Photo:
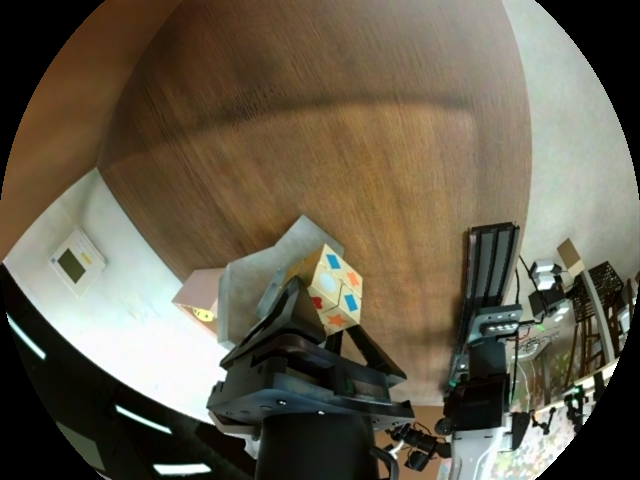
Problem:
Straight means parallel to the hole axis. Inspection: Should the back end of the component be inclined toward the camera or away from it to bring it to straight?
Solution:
The back end should be inclined 13° toward the camera.

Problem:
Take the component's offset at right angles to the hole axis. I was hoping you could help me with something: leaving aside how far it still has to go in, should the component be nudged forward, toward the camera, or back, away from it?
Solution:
forward

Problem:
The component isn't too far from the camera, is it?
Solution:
Yes, it is.

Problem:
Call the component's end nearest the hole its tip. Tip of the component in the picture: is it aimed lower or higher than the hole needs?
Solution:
lower

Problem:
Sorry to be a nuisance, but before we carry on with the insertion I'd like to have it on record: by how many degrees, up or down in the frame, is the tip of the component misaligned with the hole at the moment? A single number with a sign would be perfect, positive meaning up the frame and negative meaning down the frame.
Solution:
-2°

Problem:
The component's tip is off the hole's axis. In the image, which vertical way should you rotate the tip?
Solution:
Up

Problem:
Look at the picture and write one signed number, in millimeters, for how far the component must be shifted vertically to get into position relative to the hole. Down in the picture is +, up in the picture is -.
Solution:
-3.5 mm

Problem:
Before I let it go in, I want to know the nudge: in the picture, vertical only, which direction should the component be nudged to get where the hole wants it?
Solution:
Up
